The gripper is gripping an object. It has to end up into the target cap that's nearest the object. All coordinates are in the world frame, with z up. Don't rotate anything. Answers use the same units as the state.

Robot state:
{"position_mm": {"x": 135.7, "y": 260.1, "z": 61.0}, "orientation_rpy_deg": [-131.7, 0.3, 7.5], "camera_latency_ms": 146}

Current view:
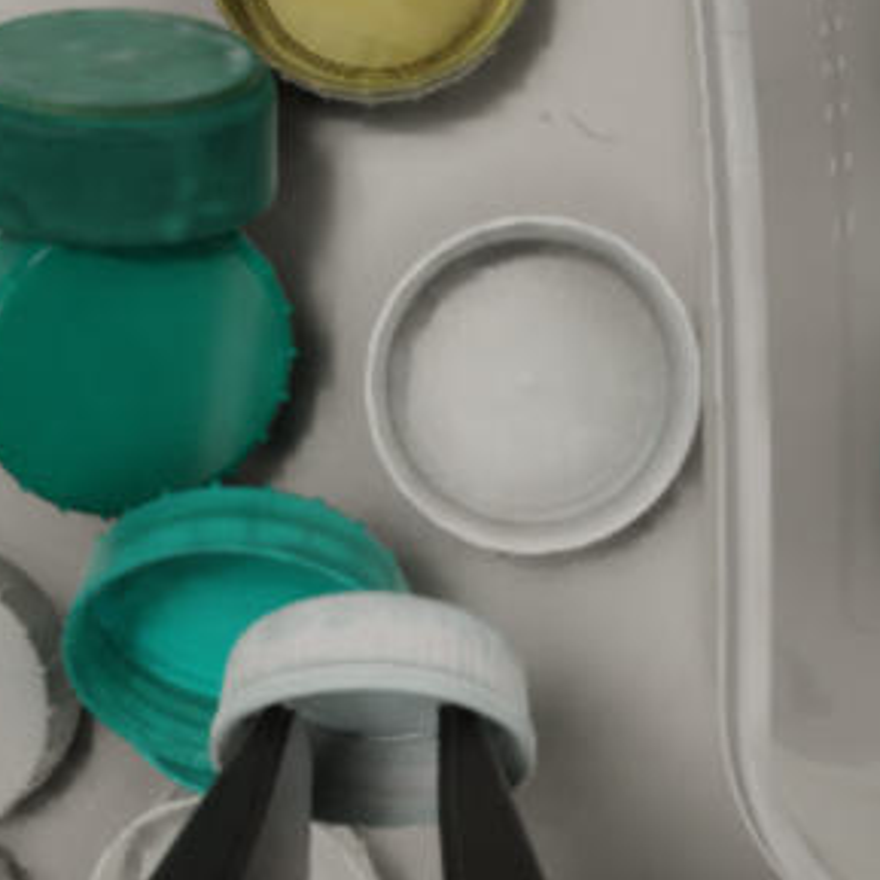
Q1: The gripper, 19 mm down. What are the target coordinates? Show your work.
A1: Now at {"x": 135.7, "y": 260.1, "z": 61.0}
Move by {"x": 0.0, "y": 0.0, "z": -19.0}
x: 135.7 + 0.0 = 135.7
y: 260.1 + 0.0 = 260.1
z: 61.0 - 19.0 = 42.0
=> {"x": 135.7, "y": 260.1, "z": 42.0}
